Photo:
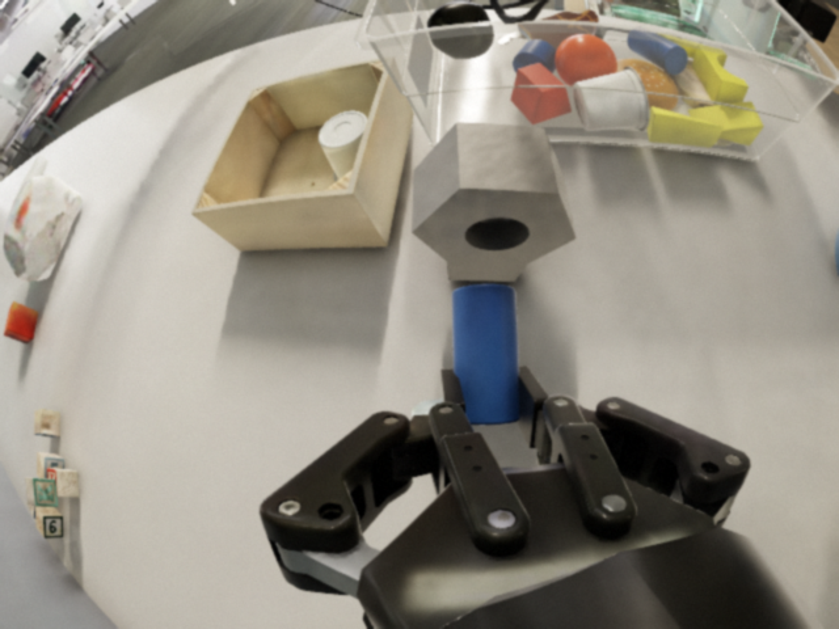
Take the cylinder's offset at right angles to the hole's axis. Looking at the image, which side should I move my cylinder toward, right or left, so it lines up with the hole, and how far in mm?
Right, 8 mm
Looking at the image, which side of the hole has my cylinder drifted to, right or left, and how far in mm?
Left, 8 mm
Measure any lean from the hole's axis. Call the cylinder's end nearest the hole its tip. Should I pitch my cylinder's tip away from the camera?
Yes.
